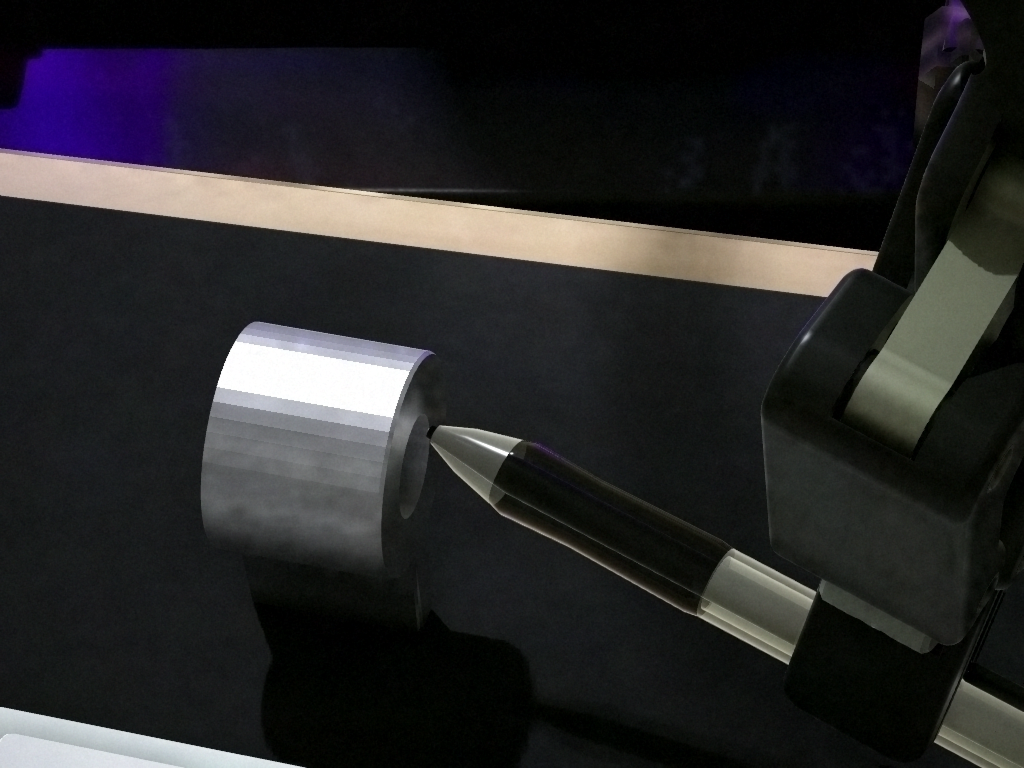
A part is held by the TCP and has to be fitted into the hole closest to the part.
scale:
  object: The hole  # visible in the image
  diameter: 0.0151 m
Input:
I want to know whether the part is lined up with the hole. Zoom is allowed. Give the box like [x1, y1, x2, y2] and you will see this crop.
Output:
[360, 270, 740, 650]
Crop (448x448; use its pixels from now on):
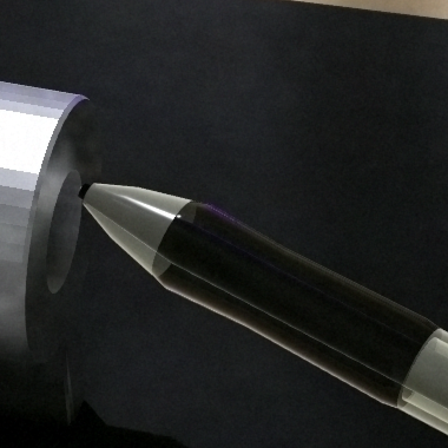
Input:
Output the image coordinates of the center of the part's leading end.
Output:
x=78, y=189
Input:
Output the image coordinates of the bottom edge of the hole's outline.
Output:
x=53, y=293
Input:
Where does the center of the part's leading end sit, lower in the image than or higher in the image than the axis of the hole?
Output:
higher
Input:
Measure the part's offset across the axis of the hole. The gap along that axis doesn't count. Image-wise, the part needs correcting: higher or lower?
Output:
Lower
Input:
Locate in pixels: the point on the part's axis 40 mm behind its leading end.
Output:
x=364, y=339
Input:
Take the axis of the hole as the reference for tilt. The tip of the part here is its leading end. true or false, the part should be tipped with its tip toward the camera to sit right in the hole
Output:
true
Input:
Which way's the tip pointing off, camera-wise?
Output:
Away from the camera.
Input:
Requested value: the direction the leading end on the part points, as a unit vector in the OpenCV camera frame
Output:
[-0.86, -0.44, 0.26]
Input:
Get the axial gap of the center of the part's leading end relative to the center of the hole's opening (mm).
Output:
0.3 mm
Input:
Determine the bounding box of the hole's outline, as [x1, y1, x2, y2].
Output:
[46, 169, 82, 293]
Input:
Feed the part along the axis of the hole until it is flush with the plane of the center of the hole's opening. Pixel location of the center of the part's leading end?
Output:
x=76, y=188
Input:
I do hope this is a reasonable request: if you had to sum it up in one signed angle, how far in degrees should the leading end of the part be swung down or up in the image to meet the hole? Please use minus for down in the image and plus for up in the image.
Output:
-17°
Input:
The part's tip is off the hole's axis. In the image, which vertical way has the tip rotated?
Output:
Up
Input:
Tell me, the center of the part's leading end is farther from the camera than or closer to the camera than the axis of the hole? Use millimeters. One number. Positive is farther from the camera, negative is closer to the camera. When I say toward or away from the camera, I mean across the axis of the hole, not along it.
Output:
2.5
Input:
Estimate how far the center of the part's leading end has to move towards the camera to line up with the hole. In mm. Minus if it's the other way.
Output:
2.5
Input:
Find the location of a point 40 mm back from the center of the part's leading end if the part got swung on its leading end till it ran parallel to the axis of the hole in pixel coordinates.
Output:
x=399, y=245
